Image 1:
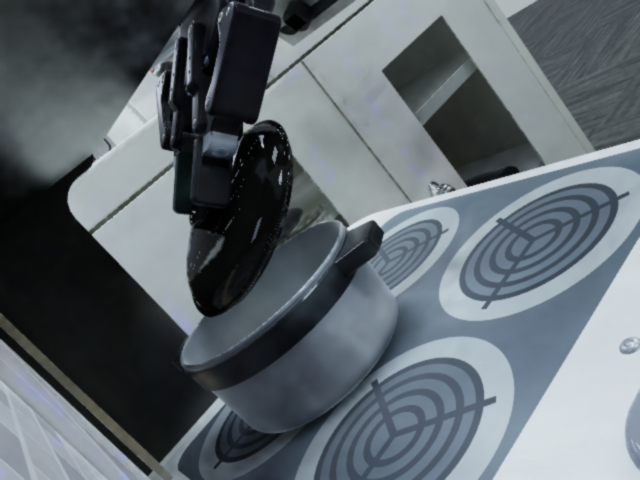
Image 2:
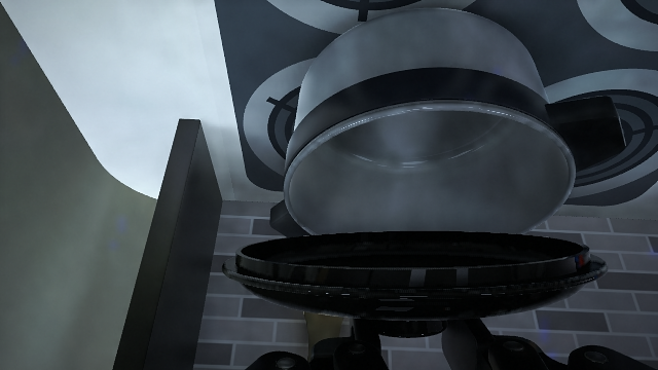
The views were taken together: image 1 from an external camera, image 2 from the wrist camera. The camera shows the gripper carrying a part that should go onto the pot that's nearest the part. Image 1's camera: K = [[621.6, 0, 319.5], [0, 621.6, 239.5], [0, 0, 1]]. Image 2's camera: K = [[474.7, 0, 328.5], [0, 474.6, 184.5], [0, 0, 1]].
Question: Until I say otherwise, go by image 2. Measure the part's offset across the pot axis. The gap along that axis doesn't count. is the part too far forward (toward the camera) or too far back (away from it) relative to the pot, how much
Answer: too far forward, 29.5 mm
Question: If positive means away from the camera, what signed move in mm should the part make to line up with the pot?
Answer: +29.5 mm
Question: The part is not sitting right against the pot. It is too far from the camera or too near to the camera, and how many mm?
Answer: Too near to the camera, by 29.5 mm.
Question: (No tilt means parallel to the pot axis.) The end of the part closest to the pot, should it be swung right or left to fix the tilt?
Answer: It should be swung left.
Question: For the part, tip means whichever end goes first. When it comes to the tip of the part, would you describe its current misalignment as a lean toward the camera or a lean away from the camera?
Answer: Toward
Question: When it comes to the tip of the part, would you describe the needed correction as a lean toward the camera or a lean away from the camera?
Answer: Away
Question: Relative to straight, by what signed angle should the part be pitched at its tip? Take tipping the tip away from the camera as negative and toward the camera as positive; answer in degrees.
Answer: -32°
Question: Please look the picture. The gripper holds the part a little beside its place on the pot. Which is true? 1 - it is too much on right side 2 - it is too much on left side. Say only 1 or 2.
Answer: 2
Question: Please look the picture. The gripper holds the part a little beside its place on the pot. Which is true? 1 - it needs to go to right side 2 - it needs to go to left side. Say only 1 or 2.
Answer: 1
